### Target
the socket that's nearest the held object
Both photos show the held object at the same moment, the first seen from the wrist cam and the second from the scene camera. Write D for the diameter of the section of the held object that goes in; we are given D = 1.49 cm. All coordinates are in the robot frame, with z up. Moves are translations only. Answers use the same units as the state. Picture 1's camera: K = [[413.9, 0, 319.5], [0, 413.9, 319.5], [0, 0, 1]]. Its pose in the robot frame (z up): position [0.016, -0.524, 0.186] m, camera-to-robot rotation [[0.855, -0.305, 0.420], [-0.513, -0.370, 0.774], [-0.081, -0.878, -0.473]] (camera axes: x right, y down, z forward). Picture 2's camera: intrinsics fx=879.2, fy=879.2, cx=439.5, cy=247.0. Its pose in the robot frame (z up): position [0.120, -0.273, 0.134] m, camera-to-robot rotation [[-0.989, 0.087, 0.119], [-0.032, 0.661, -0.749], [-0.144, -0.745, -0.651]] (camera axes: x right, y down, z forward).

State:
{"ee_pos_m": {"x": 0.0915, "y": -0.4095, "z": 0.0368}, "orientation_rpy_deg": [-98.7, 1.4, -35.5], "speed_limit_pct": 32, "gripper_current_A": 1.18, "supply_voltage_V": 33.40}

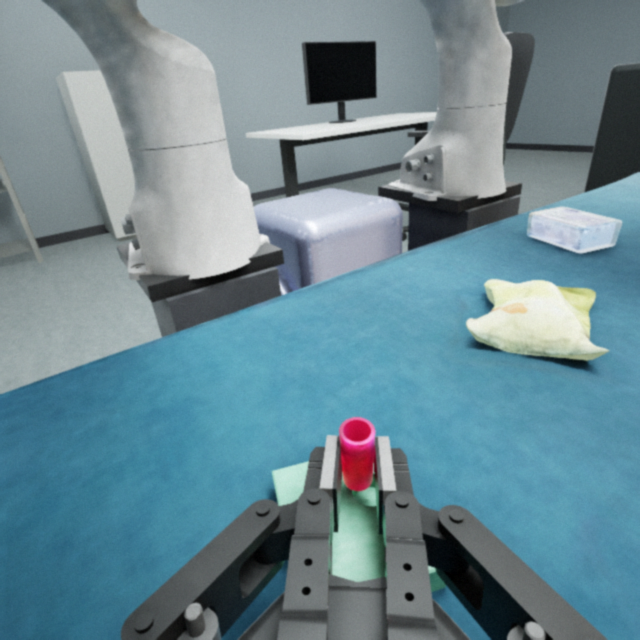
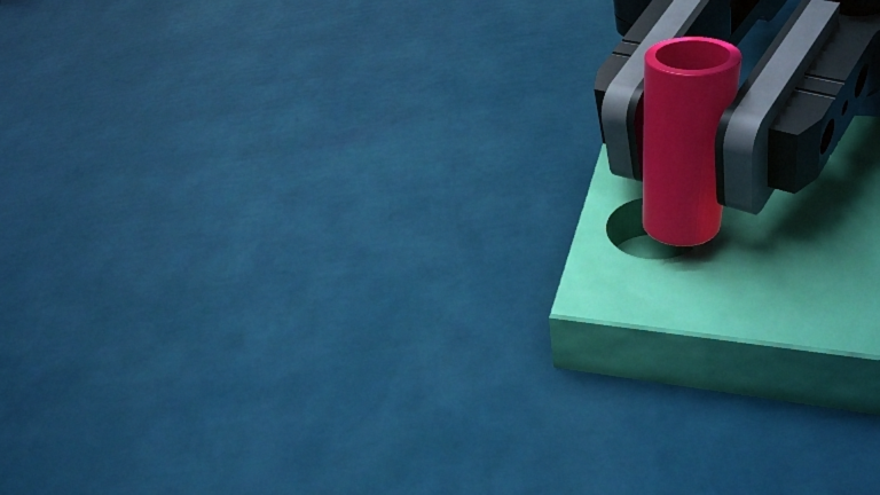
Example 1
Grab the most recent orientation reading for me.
[-98.7, 1.4, -35.5]
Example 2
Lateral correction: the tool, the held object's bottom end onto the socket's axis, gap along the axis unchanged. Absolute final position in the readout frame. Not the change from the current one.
{"x": 0.0955, "y": -0.4152, "z": 0.0368}
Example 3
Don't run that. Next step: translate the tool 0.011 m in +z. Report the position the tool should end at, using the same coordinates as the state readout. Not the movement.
{"x": 0.0915, "y": -0.4095, "z": 0.0478}
